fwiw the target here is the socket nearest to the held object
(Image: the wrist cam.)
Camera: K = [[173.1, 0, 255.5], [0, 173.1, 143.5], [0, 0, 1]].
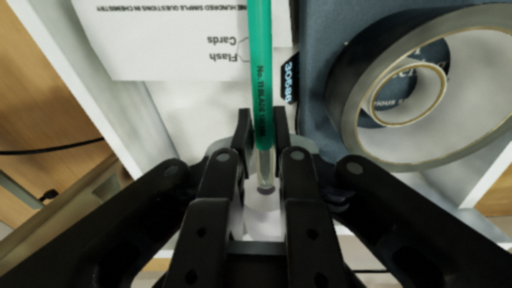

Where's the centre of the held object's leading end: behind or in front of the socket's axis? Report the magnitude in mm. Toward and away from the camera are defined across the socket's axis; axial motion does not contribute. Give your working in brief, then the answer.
Leading end at (265, 186), socket at (266, 188)
Gap along the axis ≈ 4.6 mm
Pushed straight in, it lands at (266, 190)
Its miss has a component of 1.8 px toward the viewer
Scale that way ≈ 0.89 px/mm
Offset = 1.8 / 0.89 = 2.0 mm
Final answer: In front, 2.0 mm
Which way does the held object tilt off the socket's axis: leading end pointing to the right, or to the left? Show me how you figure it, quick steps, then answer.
Leading end at (265, 186)
50 mm back along its center line: (264, 138)
If it were straight, that would be at (261, 135)
The difference has a component of 2.1 px to the right
At about 1.49 px/mm, that's 2.1 / 1.49 = 1.4 mm
Its rear end leans asin(1.4 / 50) = 2° that way, so its leading end points to the left
Final answer: Left
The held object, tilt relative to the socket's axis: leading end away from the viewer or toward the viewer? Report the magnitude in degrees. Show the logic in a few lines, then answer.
If it were straight, the held object would be seen about 43° from end-on
It's seen about 38° from end-on
Its rear end leans 43 - 38 = 5° toward the viewer, so its leading end points away from the viewer
Final answer: Away, 5°
